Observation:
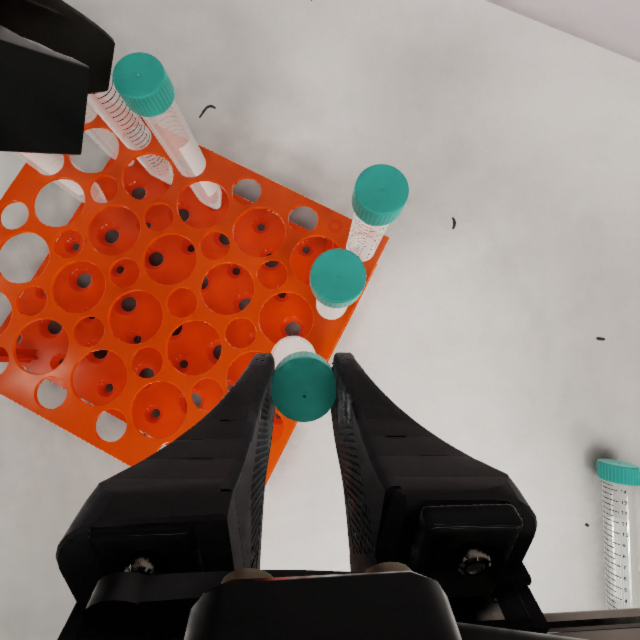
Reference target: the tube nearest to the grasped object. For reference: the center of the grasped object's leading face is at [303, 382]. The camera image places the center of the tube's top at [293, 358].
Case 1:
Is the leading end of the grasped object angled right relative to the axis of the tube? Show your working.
Leading end at [303, 382]
10 mm back along its center line: [304, 389]
If it were straight, that would be at [302, 383]
The difference has a component of 2.0 px right
At about 3.18 px/mm, that's 2.0 / 3.18 = 0.6 mm
Its tail end leans asin(0.6 / 10) = 3° that way, so its leading end points left
=> no

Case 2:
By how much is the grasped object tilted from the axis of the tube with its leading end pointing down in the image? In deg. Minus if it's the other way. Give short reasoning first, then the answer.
Leading end at [303, 382]
10 mm back along its center line: [304, 389]
If it were straight, that would be at [302, 383]
The difference has a component of 6.4 px down in the image
At about 3.24 px/mm, that's 6.4 / 3.24 = 2.0 mm
Its tail end leans asin(2.0 / 10) = 12° that way, so its leading end points up in the image
=> -12

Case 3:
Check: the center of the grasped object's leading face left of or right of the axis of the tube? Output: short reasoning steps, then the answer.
Leading end at [303, 382], tube at [293, 358]
Gap along the axis ≈ 4.8 mm
Pushed straight on, it lands at [304, 381]
Its miss has a component of 11.1 px right
Scale that way ≈ 2.8 px/mm
Offset = 11.1 / 2.8 = 4.0 mm
=> right

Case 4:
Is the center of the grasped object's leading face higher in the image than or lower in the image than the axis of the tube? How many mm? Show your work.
Leading end at [303, 382], tube at [293, 358]
Gap along the axis ≈ 4.8 mm
Pushed straight on, it lands at [304, 381]
Its miss has a component of 22.9 px down in the image
Scale that way ≈ 2.82 px/mm
Offset = 22.9 / 2.82 = 8.1 mm
=> 8.1 mm lower

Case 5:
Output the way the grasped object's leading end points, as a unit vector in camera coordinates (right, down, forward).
[-0.07, -0.06, 1.00]

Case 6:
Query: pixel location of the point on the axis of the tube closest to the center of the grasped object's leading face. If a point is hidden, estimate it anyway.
[292, 358]
